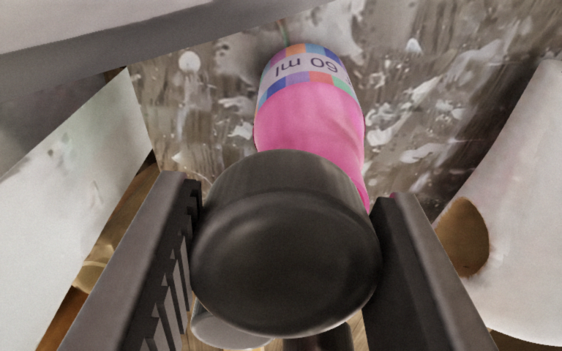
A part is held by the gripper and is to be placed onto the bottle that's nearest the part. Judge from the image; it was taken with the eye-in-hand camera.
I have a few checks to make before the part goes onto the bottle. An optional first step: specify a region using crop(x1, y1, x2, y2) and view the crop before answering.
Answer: crop(120, 10, 400, 290)
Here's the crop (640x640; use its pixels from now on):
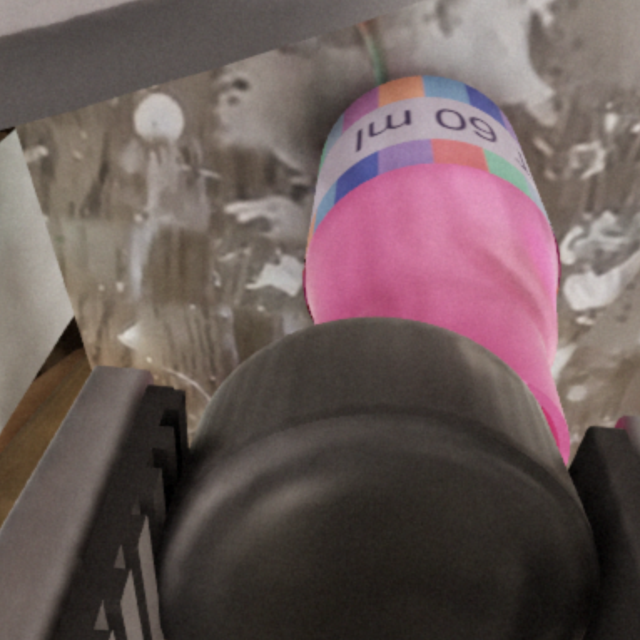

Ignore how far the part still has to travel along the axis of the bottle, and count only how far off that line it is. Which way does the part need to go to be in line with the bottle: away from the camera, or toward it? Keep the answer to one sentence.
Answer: It needs to go away from the camera.

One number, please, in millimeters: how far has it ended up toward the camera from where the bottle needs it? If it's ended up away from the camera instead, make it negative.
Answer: +8 mm

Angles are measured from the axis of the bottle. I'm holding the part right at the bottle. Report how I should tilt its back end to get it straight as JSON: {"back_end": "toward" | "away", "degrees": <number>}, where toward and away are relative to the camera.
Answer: {"back_end": "away", "degrees": 12}

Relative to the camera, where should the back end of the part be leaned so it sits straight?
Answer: Away from the camera

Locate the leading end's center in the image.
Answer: (372, 481)

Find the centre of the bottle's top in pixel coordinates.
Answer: (448, 458)

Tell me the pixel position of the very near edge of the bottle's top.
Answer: (447, 363)

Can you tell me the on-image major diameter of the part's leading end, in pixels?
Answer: 361 px

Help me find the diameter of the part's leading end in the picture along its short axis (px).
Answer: 297 px

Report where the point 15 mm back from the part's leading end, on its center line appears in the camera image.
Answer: (376, 591)

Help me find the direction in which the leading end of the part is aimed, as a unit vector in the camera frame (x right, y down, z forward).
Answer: [-0.01, -0.46, 0.89]

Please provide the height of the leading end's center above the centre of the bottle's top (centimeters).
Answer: 1.1 cm

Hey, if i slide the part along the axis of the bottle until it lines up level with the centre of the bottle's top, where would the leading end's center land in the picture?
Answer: (373, 409)

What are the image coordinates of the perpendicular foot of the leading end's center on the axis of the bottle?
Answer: (455, 531)
